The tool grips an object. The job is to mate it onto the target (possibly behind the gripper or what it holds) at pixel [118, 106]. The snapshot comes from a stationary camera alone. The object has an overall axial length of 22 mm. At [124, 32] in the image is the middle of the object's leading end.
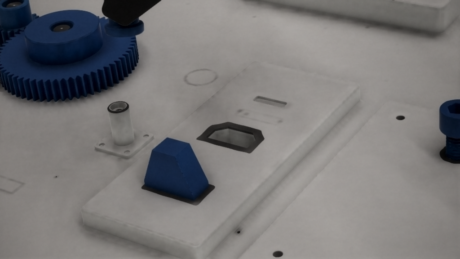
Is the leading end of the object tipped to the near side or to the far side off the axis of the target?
Near side

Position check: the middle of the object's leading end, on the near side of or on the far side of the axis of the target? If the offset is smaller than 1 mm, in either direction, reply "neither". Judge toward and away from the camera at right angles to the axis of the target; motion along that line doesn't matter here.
Far side

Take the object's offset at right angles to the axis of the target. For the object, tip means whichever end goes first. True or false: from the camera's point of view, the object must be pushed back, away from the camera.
False

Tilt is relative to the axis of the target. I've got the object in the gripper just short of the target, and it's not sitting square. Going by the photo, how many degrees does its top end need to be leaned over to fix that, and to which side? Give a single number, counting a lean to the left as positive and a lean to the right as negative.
6°

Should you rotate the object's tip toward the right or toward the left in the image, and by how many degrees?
Toward the right, 6°

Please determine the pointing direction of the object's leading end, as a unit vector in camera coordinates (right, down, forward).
[0.03, 0.93, 0.36]

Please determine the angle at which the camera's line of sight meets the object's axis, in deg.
74

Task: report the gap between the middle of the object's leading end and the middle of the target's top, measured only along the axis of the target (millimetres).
29.2

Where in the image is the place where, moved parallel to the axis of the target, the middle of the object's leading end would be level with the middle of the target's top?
[136, 99]
